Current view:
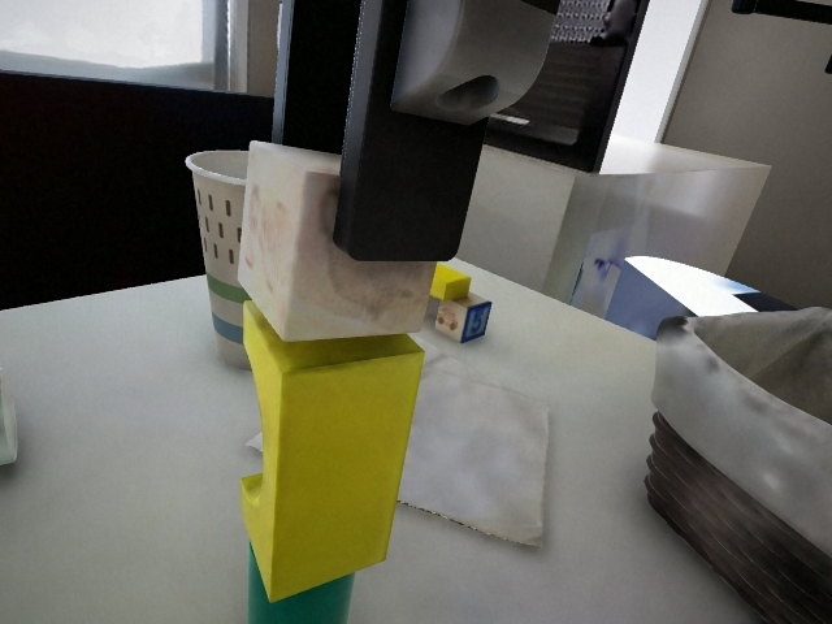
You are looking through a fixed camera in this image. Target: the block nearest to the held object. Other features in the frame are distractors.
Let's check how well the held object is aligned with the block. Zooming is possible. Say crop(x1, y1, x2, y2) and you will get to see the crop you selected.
crop(170, 160, 530, 520)
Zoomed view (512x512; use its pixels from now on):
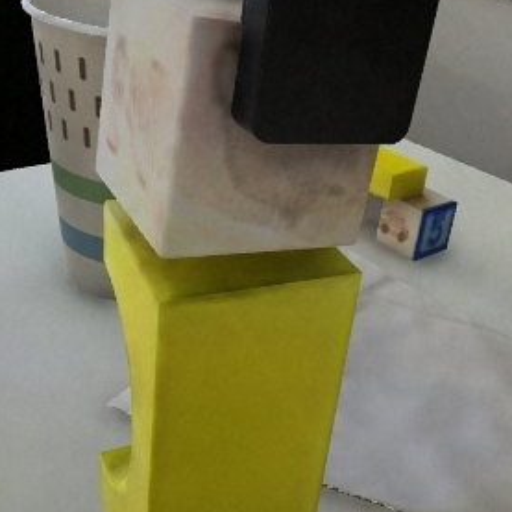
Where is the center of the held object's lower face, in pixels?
(222, 208)
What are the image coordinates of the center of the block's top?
(229, 235)
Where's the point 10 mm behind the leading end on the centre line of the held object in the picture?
(233, 142)
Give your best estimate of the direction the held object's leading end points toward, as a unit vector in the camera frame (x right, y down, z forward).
[-0.21, 0.91, 0.36]
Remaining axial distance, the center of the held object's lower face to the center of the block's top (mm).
5 mm
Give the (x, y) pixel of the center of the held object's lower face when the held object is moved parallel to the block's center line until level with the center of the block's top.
(219, 237)
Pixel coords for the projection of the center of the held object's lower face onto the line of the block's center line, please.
(232, 206)
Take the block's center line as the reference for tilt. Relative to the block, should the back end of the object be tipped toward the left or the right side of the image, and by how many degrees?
Toward the left side, 4 degrees
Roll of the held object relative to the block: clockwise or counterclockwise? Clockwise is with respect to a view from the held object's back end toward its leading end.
Counterclockwise
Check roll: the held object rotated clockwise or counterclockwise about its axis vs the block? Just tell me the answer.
Counterclockwise
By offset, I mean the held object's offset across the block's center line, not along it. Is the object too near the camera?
Yes
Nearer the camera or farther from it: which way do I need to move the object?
Farther from it.
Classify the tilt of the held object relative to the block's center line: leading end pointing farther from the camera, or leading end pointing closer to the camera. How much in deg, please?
Closer, 3°
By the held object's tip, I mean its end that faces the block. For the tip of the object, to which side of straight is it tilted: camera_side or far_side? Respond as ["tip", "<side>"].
["tip", "camera_side"]
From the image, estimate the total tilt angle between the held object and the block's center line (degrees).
5°
